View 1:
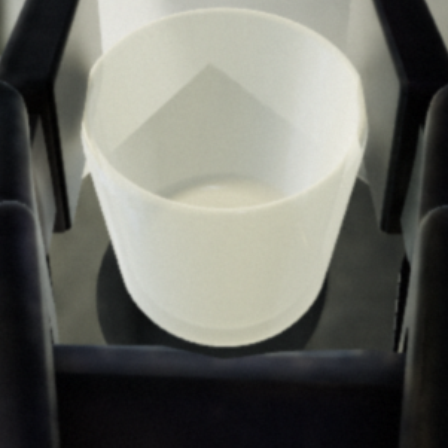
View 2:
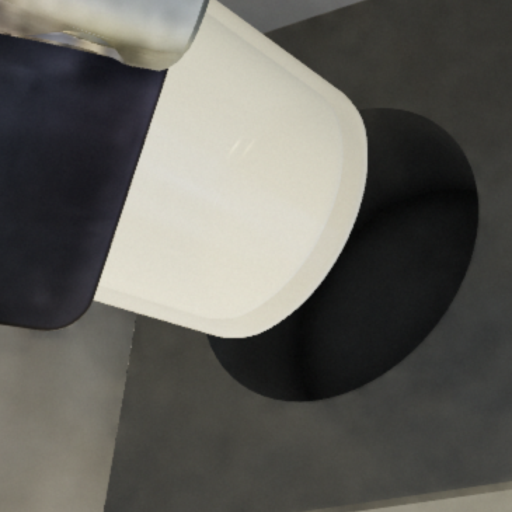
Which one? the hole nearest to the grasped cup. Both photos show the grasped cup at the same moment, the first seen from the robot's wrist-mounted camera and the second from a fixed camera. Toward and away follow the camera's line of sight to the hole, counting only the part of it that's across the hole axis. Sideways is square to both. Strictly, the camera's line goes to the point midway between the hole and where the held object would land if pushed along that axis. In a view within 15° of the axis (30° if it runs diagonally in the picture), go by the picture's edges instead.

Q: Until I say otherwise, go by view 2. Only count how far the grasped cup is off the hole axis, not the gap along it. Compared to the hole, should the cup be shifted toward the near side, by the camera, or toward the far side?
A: Toward the near side, 4.1 mm.
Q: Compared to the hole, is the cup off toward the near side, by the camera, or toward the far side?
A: Toward the far side, 4.1 mm.
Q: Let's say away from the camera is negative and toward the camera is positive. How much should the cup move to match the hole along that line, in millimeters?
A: +4.1 mm
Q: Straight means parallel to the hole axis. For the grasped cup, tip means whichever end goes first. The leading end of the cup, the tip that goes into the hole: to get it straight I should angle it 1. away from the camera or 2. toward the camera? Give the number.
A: 1
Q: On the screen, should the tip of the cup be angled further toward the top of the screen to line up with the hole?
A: No
